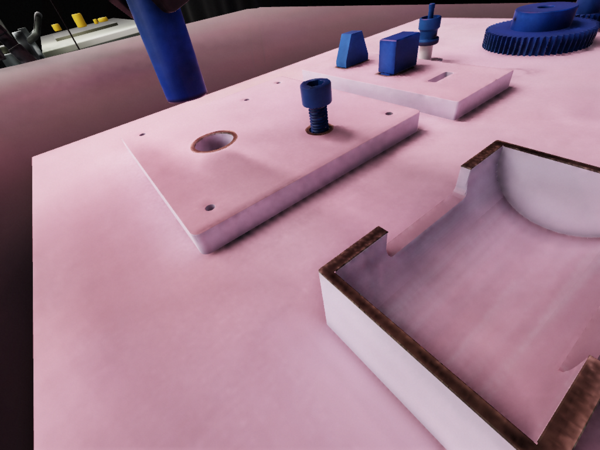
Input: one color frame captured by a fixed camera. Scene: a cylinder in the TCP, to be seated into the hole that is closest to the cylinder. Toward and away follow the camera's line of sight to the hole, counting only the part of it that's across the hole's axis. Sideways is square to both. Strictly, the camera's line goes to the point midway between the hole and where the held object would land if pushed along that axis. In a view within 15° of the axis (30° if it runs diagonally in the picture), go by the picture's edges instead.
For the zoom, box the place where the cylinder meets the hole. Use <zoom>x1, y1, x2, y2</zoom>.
<zoom>80, 0, 330, 250</zoom>
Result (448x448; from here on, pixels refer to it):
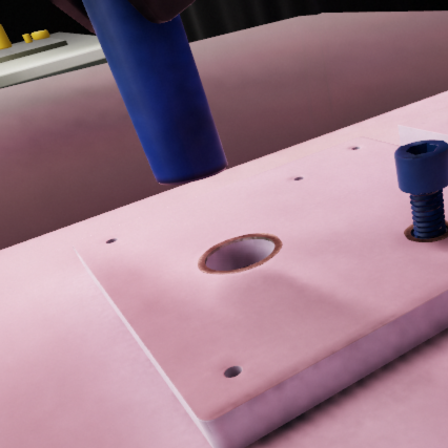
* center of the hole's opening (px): (240, 253)
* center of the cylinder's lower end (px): (193, 174)
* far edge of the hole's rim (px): (234, 240)
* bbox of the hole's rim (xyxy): [205, 237, 275, 270]
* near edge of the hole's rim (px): (245, 267)
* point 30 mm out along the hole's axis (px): (194, 128)
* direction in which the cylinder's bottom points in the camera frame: [0.15, 0.78, 0.61]
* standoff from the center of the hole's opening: 22.8 mm
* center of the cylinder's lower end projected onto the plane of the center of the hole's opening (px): (230, 268)
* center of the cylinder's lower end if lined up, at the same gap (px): (206, 161)

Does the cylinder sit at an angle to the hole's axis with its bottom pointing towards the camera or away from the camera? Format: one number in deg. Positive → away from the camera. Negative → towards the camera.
-4

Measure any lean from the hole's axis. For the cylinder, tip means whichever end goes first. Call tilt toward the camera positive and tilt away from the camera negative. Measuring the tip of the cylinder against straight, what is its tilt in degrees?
+4°

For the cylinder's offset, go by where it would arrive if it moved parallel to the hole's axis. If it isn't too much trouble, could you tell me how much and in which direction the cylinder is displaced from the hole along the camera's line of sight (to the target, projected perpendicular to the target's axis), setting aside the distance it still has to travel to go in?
7.5 mm toward the camera

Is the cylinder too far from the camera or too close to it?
Too close to the camera, by 7.5 mm.

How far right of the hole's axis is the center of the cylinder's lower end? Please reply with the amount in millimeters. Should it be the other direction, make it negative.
-3.7

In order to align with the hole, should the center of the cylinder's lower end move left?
no

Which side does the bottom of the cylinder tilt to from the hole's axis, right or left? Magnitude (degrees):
1° left
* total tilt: 4°
